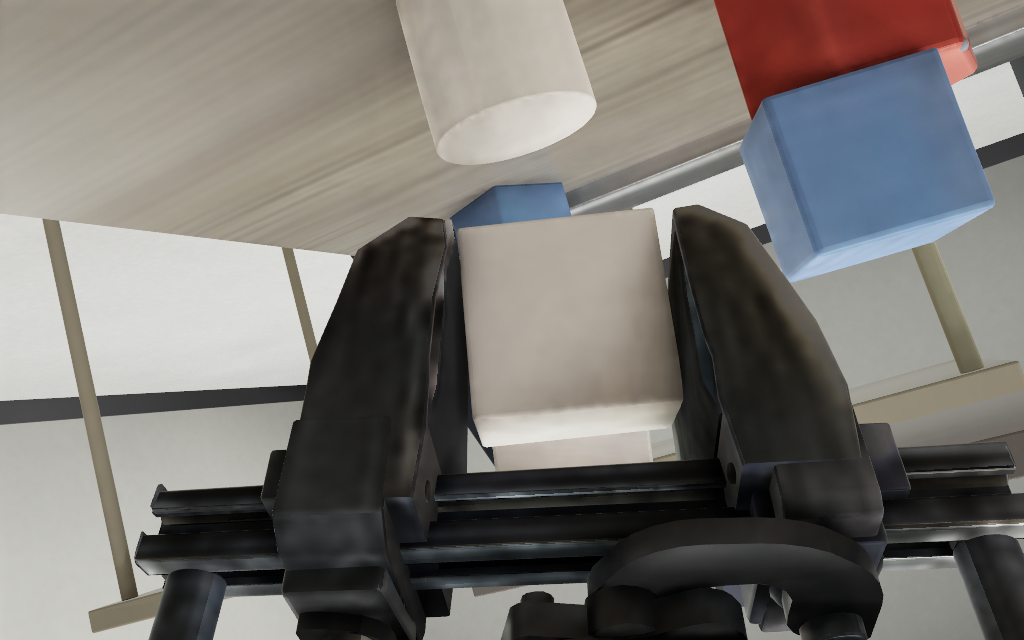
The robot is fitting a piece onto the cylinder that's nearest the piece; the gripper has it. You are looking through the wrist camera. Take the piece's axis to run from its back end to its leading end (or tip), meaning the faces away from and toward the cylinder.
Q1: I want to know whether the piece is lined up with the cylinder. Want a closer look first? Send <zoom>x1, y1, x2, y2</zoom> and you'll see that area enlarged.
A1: <zoom>240, 0, 800, 560</zoom>
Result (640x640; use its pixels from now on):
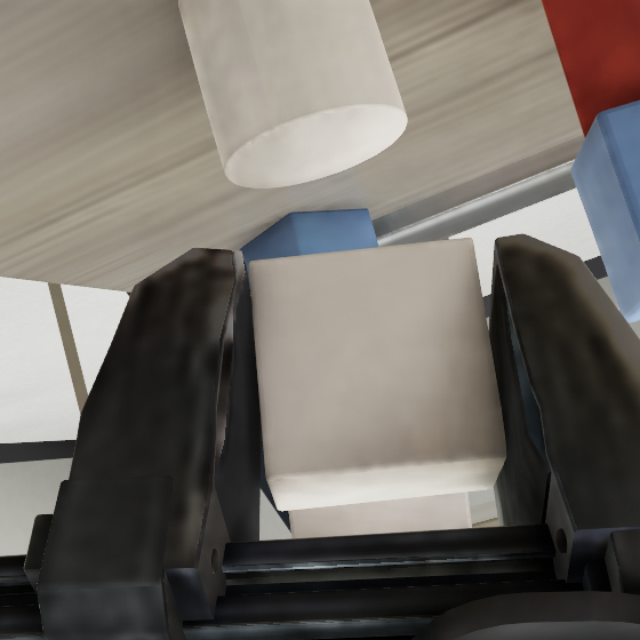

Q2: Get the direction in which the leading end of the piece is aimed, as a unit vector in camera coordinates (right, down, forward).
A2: [-0.09, -0.92, 0.37]

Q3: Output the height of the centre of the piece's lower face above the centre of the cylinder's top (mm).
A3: 31

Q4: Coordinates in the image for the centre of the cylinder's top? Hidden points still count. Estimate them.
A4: (317, 151)

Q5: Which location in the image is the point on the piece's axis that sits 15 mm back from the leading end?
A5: (373, 434)

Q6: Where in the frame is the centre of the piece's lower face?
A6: (361, 342)

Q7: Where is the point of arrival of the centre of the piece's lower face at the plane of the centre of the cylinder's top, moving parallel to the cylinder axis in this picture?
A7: (306, 155)

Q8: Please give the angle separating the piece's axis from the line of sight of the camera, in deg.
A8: 67.4

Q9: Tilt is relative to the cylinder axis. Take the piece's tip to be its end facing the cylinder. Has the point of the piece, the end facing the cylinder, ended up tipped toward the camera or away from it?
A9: Away from it

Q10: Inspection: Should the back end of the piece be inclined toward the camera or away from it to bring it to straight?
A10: The back end should be inclined 14.0° away from the camera.

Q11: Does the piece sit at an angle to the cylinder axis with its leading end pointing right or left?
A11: right

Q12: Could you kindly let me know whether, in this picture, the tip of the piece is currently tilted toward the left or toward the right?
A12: The tip is tilted toward the right.
